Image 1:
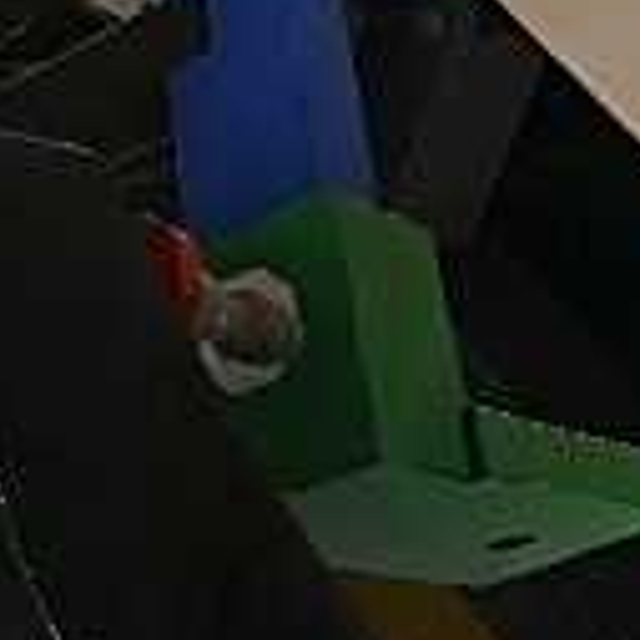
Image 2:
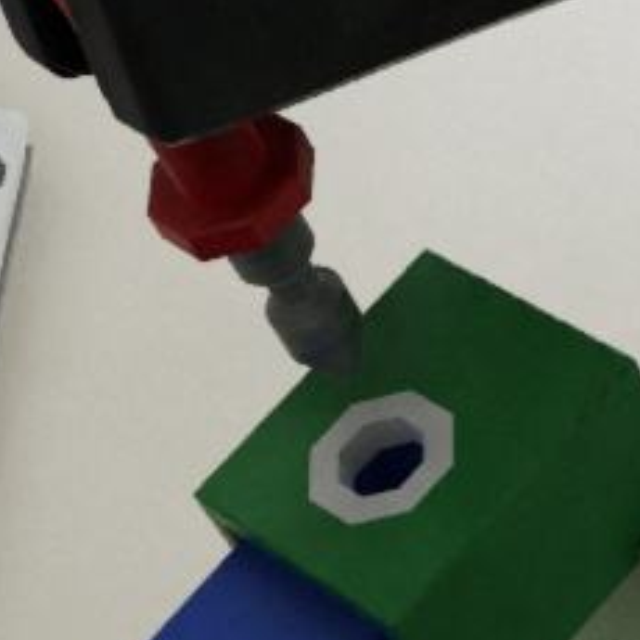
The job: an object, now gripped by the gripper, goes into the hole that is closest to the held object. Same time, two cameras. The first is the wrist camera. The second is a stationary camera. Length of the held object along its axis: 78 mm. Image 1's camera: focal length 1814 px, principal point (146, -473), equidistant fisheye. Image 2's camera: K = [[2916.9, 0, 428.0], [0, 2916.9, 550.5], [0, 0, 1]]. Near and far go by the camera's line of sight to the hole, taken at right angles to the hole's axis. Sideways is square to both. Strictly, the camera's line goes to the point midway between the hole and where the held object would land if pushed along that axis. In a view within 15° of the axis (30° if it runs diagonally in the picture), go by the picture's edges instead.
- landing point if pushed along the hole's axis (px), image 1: (311, 346)
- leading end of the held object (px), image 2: (343, 362)
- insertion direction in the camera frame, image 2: [0.36, 0.56, 0.74]
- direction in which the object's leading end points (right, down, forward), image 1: [0.65, 0.50, 0.57]
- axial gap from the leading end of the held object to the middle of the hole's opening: 3 mm

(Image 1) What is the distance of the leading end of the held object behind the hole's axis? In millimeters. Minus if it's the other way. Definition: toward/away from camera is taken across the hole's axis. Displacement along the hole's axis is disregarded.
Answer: -7

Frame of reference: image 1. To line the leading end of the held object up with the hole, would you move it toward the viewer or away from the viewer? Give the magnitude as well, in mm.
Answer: away, 7 mm
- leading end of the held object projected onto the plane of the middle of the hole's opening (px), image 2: (359, 386)
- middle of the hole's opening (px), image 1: (247, 331)
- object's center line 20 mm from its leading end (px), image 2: (230, 182)
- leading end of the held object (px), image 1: (291, 340)
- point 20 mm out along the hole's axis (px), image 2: (269, 280)
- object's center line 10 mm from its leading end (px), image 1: (217, 316)

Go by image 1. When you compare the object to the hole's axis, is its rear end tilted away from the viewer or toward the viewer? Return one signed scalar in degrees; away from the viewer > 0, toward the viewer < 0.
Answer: 1
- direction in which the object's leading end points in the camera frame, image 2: [0.36, 0.56, 0.75]
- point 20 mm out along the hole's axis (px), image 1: (96, 281)
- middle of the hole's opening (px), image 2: (381, 457)

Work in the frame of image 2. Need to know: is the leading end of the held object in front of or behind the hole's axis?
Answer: behind

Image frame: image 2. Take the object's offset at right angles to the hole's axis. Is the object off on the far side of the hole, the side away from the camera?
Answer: Yes
